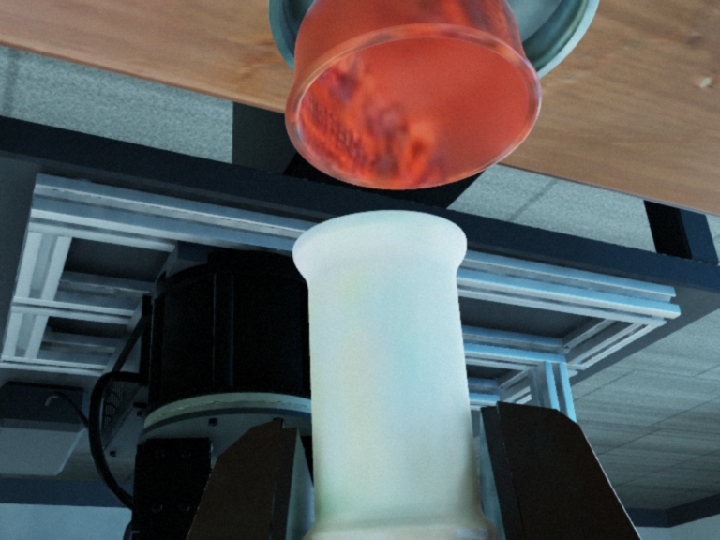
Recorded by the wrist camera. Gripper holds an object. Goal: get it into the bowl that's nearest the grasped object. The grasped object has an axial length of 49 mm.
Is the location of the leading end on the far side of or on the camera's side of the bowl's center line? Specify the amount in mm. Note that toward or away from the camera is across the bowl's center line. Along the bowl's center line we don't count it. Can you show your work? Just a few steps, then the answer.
Leading end at (379, 246), bowl at (413, 121)
Gap along the axis ≈ 26.1 mm
Pushed straight in, it lands at (370, 123)
Its miss has a component of 2.7 px towards the camera
Scale that way ≈ 3.35 px/mm
Offset = 2.7 / 3.35 = 0.8 mm
Answer: Camera's side, 0.8 mm

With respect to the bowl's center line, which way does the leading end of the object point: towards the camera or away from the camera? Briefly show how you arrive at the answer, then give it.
If it were straight, the object would be seen about 61° from end-on
It's seen about 67° from end-on
Its rear end leans 67 - 61 = 6° away from the camera, so its leading end points towards the camera
Answer: Towards

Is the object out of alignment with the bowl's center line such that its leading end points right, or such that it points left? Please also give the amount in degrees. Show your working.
Leading end at (379, 246)
30 mm back along its center line: (391, 423)
If it were straight, that would be at (392, 418)
The difference has a component of 1.9 px left
At about 6.47 px/mm, that's 1.9 / 6.47 = 0.3 mm
Its rear end leans asin(0.3 / 30) = 1° that way, so its leading end points right
Answer: Right, 1 degree

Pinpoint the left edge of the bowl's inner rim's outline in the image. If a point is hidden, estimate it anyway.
(298, 133)

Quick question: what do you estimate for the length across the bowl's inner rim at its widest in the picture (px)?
232 px

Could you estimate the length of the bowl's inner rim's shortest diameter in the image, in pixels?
143 px

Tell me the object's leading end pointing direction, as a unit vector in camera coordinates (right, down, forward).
[-0.05, -0.93, 0.37]

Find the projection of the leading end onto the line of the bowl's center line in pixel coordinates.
(426, 244)
